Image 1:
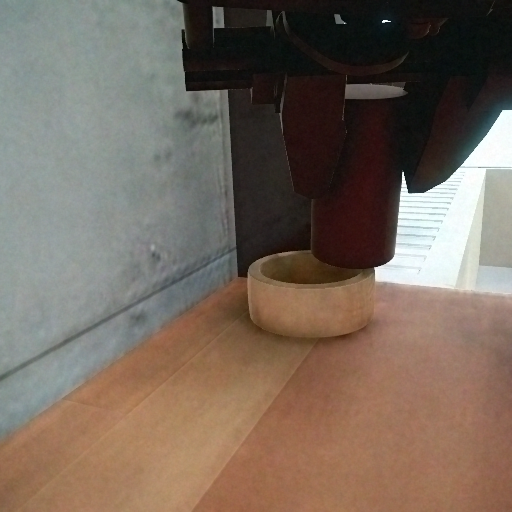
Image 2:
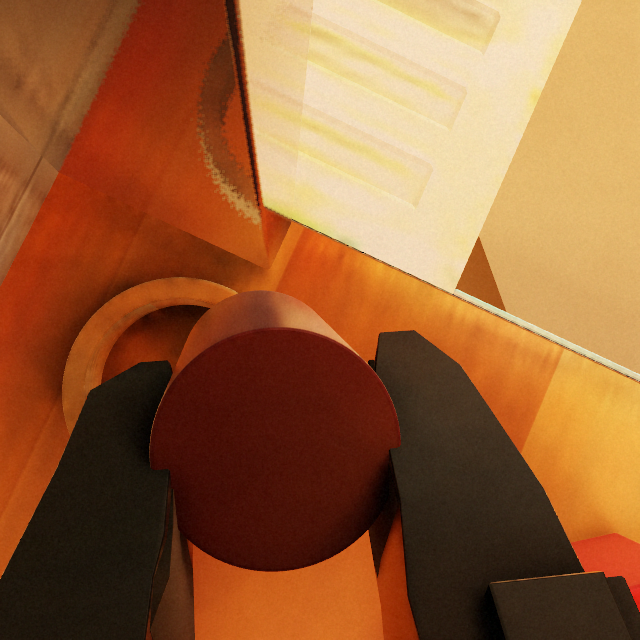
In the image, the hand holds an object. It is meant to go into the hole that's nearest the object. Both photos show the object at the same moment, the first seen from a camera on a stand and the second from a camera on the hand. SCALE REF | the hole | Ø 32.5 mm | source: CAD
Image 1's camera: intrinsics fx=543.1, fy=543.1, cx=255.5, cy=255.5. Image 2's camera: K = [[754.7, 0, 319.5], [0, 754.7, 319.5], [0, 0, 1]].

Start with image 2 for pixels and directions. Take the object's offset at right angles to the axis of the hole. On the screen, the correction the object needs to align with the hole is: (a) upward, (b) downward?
(b) downward
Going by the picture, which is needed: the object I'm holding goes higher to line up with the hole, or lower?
lower
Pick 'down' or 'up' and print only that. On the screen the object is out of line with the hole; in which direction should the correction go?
down
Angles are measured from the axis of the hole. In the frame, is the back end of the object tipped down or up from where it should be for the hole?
down
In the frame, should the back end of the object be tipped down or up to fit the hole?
up
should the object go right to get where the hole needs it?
no
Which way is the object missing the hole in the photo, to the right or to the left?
It's missing it to the right.
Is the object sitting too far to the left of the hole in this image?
No
